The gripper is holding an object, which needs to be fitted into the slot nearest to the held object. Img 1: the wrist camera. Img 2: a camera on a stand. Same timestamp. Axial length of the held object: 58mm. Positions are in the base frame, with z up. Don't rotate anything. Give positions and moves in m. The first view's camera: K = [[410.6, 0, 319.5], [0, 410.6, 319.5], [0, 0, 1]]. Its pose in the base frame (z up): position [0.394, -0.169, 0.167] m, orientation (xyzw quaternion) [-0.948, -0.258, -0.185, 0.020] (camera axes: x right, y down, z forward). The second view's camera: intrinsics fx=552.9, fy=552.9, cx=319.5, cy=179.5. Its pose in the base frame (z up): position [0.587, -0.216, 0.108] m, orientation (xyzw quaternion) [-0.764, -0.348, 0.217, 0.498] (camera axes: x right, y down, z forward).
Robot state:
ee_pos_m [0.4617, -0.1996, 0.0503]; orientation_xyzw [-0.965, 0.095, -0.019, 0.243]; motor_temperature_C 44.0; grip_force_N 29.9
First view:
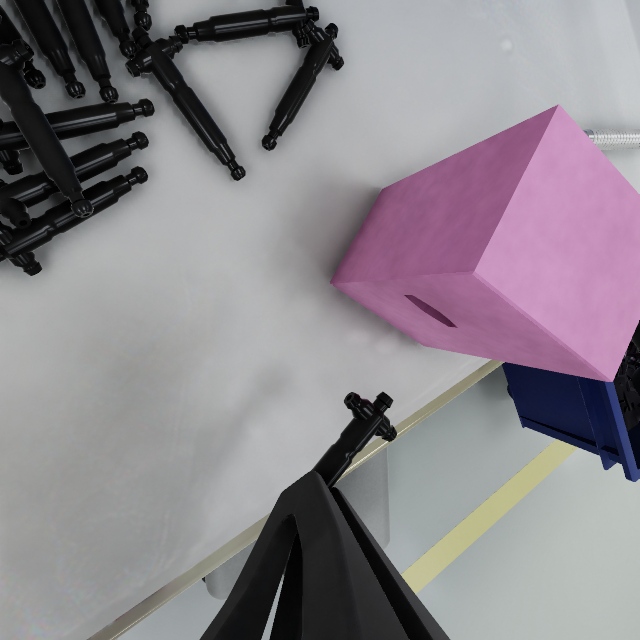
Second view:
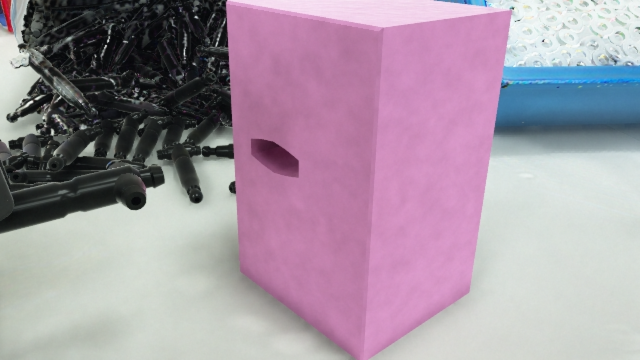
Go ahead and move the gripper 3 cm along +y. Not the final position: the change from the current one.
[0.0000, 0.0300, 0.0000]
